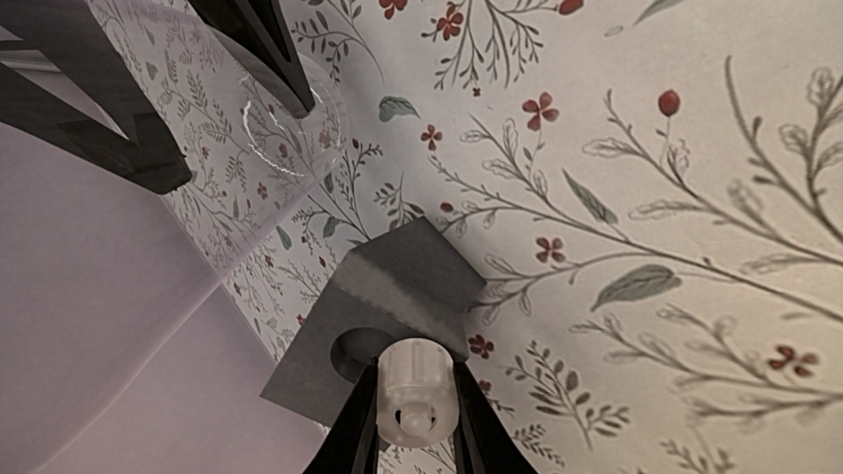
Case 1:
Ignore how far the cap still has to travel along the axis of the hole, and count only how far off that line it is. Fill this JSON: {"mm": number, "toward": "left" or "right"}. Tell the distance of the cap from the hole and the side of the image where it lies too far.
{"mm": 18.1, "toward": "right"}
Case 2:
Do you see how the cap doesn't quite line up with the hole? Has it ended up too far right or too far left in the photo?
It's ended up too far right.
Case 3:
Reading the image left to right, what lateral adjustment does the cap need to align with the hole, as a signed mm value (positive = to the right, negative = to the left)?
-18.1 mm
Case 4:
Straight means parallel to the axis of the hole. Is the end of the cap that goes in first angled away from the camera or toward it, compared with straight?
away
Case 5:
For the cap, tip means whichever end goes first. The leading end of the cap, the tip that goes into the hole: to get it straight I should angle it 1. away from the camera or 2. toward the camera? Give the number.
2
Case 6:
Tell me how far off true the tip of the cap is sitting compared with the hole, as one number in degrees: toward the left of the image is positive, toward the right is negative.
3°
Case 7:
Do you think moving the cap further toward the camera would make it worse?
Yes
